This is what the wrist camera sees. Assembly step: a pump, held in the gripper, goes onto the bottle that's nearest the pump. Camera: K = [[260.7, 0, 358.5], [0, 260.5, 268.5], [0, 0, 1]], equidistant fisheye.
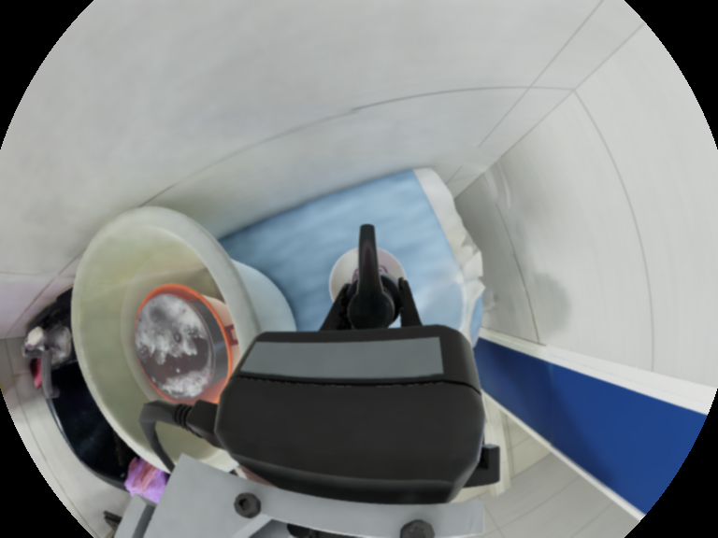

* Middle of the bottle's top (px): (371, 282)
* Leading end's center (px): (377, 297)
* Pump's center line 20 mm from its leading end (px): (372, 303)
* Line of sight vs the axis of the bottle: 3°
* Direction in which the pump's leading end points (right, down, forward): [0.20, -0.04, 0.98]
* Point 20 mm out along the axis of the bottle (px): (373, 282)
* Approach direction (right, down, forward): [-0.01, 0.06, 1.00]
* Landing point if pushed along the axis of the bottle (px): (377, 297)
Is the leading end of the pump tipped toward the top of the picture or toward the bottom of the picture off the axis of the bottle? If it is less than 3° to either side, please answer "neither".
Up
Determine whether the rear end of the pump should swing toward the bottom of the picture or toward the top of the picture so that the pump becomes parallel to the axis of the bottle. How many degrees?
6° up
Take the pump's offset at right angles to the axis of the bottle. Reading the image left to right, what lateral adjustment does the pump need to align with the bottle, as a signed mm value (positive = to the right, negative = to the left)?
-3.3 mm
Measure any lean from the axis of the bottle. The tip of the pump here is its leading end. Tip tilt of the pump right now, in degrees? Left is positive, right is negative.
-12°
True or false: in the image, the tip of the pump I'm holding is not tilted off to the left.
True
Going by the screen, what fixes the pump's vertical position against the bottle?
Bring it higher
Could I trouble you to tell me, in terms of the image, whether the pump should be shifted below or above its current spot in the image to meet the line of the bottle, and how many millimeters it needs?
Above, 8.8 mm
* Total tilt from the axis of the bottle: 14°
